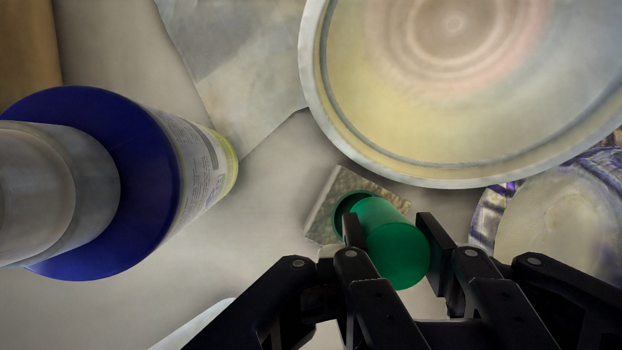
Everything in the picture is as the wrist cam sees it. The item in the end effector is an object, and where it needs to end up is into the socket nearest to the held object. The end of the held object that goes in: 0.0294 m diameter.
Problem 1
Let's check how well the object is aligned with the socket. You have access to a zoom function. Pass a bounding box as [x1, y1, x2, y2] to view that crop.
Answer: [330, 150, 460, 280]
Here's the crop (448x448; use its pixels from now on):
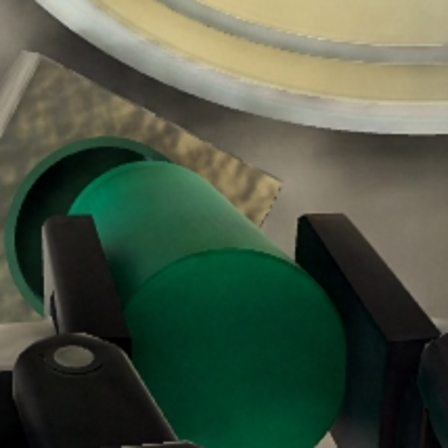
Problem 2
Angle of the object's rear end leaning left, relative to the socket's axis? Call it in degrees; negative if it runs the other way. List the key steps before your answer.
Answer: Leading end at [147, 245]
50 mm back along its center line: [213, 343]
If it were straight, that would be at [251, 320]
The difference has a component of 36.9 px left
At about 7.66 px/mm, that's 36.9 / 7.66 = 4.8 mm
Its rear end leans asin(4.8 / 50) = 6° that way, so its leading end points right
Answer: 6
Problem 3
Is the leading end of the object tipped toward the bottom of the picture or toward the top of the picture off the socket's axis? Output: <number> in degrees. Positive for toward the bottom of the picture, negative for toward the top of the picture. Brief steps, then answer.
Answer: Leading end at [147, 245]
50 mm back along its center line: [213, 343]
If it were straight, that would be at [251, 320]
The difference has a component of 23.6 px toward the bottom of the picture
At about 7.75 px/mm, that's 23.6 / 7.75 = 3.0 mm
Its rear end leans asin(3.0 / 50) = 3° that way, so its leading end points toward the top of the picture
Answer: -3
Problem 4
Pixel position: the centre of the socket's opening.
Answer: [104, 237]
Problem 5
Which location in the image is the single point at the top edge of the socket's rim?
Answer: [105, 146]
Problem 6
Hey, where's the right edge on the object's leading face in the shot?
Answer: [235, 246]
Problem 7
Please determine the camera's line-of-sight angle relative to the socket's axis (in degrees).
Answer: 17°
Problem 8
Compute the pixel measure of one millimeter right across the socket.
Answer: 5.7
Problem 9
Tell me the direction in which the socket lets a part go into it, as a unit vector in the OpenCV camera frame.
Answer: [-0.09, -0.06, 0.99]
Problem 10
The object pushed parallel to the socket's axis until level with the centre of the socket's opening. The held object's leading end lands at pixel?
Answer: [139, 240]
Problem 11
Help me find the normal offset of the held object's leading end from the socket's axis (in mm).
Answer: 6.1 mm
